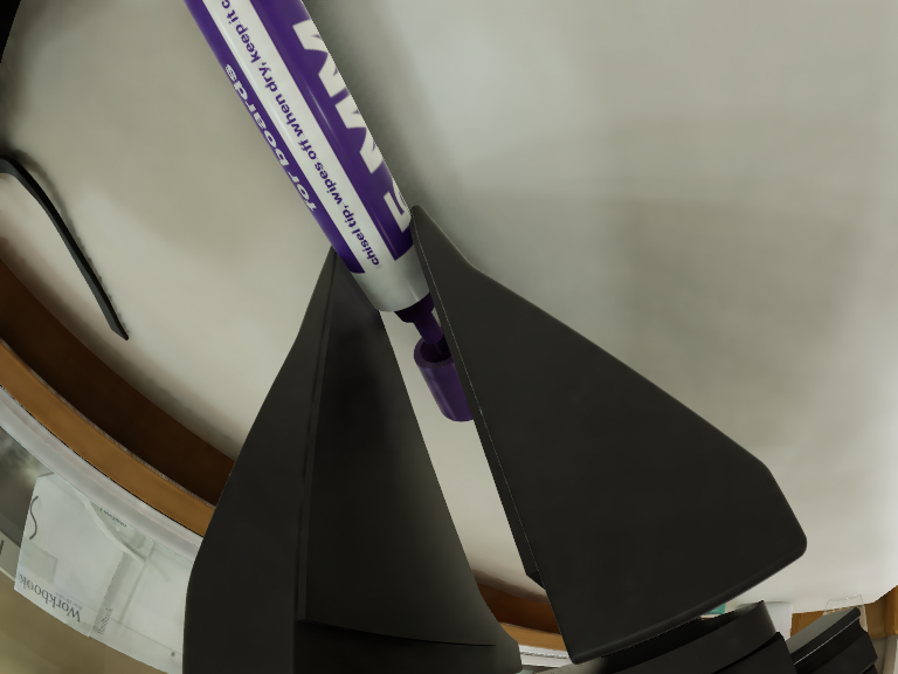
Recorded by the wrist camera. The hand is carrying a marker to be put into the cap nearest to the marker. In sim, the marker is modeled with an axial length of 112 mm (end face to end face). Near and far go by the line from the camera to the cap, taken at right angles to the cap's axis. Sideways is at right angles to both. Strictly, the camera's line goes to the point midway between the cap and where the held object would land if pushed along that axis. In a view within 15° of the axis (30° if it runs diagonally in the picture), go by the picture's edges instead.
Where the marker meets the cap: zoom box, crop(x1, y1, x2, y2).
crop(330, 240, 510, 420)
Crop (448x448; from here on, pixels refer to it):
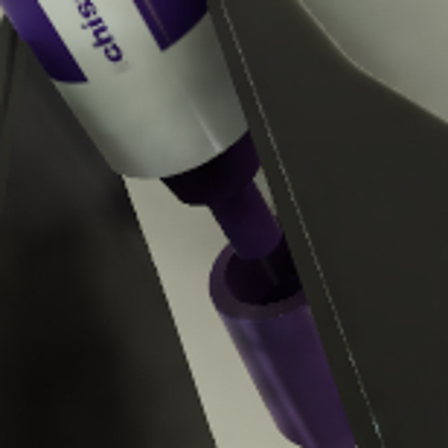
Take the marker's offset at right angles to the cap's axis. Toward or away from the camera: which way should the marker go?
Away from the camera
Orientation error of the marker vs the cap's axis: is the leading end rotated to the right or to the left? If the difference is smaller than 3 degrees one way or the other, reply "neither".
neither
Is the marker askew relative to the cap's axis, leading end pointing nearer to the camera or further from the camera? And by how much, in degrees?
Further, 1.4 degrees
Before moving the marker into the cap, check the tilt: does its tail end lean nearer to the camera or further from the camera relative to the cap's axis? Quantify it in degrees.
Nearer, 1.4 degrees
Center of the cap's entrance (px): (274, 263)
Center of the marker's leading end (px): (265, 253)
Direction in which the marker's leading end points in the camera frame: [0.35, 0.64, 0.68]
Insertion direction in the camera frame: [0.35, 0.67, 0.66]
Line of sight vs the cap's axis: 48.2 degrees
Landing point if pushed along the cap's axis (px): (282, 282)
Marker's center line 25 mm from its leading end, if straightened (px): (157, 57)
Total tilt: 1.7 degrees
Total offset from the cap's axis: 0.33 cm
